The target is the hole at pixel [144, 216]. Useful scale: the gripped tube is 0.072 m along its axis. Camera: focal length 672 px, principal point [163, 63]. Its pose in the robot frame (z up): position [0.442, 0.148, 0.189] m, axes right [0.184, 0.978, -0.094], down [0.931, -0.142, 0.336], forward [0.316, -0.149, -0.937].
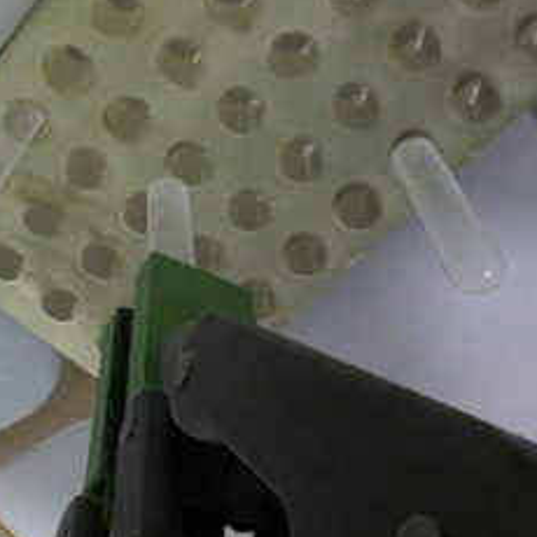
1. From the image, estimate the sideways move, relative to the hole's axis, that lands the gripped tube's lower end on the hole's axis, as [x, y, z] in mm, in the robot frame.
[7.0, -7.9, 0.0]

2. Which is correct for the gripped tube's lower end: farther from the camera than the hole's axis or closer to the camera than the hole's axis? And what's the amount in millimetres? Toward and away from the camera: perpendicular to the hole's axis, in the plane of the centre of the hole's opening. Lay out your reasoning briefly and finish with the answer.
Leading end at [167, 193], hole at [144, 216]
Gap along the axis ≈ 1.3 mm
Pushed straight in, it lands at [167, 191]
Its miss has a component of 28.6 px closer to the camera
Scale that way ≈ 3.07 px/mm
Offset = 28.6 / 3.07 = 9.3 mm
So: 9.3 mm closer

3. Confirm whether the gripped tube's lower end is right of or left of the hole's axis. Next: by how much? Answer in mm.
5.0 mm right

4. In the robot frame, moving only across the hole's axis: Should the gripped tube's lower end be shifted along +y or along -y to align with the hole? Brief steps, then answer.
Move right ≈ -5.0 mm, along [0.35, 0.94, 0.00]
Move farther from the camera ≈ 9.3 mm, along [0.94, -0.35, 0.00]
y: -5.0 × 0.94 + 9.3 × -0.35 = -8.0 mm
So: -y

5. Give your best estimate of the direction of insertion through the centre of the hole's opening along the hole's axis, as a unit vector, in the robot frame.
[0.00, 0.00, -1.00]

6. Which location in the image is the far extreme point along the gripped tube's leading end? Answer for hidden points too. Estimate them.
[163, 211]

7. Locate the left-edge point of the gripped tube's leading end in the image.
[146, 191]

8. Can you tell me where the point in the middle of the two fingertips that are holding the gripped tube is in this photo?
[175, 314]

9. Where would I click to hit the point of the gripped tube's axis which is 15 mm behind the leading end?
[169, 224]

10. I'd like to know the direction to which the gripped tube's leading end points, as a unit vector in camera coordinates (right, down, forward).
[-0.03, -0.35, 0.94]

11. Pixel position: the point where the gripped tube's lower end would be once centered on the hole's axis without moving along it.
[144, 218]
